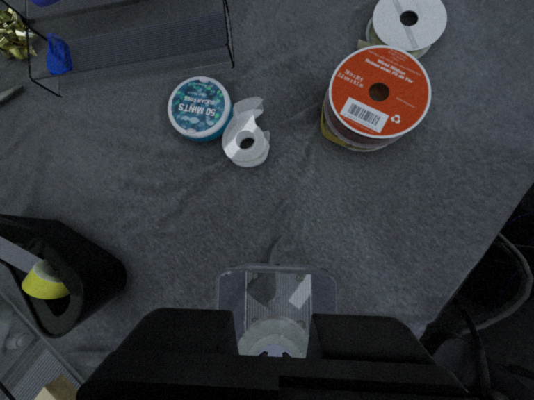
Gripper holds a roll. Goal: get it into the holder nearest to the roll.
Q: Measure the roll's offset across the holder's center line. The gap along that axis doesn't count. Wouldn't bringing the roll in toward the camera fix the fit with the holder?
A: Yes
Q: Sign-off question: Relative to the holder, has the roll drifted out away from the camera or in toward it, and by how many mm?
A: Out away from the camera, 4.2 mm
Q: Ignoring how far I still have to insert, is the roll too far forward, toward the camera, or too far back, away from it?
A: It's too far back.
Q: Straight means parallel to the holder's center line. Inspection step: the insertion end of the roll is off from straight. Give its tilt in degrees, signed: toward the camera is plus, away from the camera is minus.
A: -16°
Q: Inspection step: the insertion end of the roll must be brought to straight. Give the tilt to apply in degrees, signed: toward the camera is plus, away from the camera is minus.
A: 16°
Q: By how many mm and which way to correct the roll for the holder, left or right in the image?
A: 1.3 mm left
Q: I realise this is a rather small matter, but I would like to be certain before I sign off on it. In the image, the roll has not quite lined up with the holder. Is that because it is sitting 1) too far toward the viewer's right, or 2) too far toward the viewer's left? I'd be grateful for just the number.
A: 1
